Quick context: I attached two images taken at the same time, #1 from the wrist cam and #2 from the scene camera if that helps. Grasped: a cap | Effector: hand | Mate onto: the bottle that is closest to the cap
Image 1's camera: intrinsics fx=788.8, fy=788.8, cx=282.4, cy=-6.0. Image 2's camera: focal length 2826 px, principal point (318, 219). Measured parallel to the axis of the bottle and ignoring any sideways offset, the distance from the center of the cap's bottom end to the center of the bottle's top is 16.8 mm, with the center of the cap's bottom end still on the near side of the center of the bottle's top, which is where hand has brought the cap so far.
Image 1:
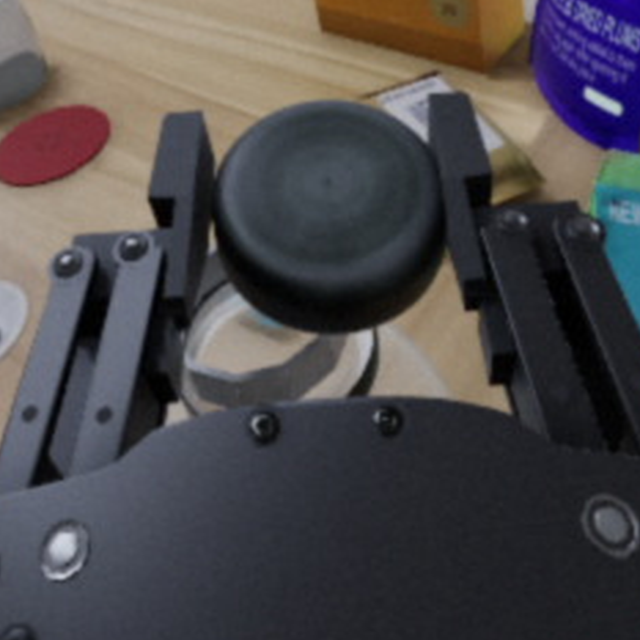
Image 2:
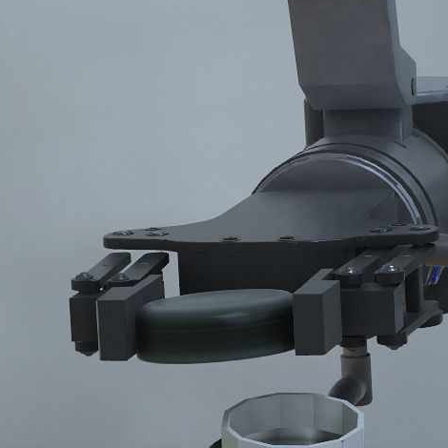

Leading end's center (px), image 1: (330, 224)
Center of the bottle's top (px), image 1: (252, 297)
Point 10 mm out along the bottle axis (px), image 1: (241, 260)
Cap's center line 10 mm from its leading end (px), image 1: (328, 191)
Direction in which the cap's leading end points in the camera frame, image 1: [0.07, 0.75, 0.65]
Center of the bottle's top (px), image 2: (293, 419)
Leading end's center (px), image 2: (221, 350)
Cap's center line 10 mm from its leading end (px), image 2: (217, 310)
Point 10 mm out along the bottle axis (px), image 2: (292, 381)
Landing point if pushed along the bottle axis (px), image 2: (222, 413)
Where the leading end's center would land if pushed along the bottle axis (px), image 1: (344, 288)
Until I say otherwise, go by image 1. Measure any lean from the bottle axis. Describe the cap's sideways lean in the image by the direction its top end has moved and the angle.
Right, 4°
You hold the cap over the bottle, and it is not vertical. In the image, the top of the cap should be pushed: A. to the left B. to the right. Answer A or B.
A
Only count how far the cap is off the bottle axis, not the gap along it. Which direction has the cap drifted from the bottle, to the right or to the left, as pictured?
It has drifted to the right.
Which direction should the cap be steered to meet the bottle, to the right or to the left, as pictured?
It should be steered to the left.
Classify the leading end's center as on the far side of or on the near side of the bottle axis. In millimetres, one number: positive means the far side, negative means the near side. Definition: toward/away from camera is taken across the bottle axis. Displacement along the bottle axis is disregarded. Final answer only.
-4
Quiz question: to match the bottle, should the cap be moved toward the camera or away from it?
Away from it
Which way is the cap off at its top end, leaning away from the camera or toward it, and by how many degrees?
Toward the camera, 14°
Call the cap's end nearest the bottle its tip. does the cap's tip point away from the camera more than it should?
yes
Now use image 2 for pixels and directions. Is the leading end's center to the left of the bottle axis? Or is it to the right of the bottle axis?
Left
